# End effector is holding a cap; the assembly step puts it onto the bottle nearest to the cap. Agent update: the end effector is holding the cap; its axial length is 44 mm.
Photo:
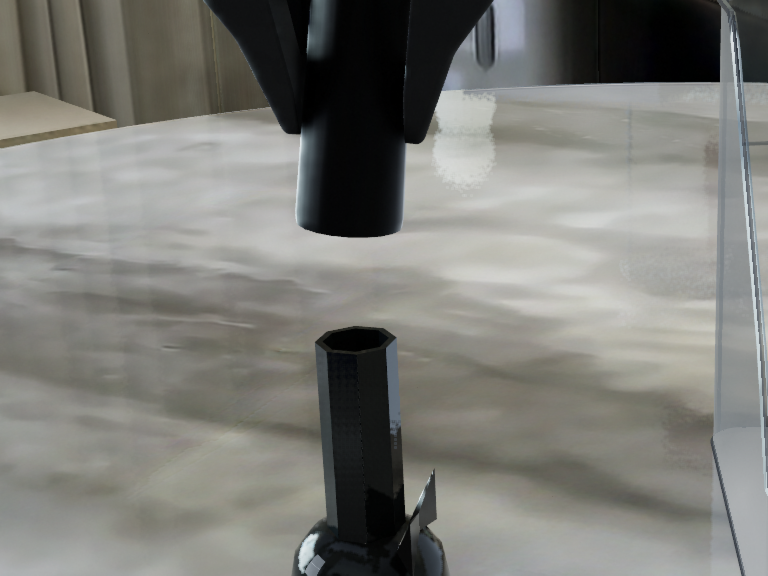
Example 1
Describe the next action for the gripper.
Swing the cap's upper end 6° to the left, pivoting on its lower end. Then slide it straight on.
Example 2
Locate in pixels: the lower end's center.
[349, 223]
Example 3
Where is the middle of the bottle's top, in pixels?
[355, 339]
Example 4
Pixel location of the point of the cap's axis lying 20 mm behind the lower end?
[354, 120]
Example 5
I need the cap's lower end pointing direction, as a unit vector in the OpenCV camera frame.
[-0.06, 0.95, 0.30]
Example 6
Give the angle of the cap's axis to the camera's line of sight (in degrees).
75
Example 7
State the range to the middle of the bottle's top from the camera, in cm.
29.0 cm
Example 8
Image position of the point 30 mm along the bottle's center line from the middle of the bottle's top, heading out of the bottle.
[346, 191]
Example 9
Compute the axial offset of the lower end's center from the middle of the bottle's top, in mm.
23.6
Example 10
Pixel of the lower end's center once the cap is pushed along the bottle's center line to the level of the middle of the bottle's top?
[356, 339]
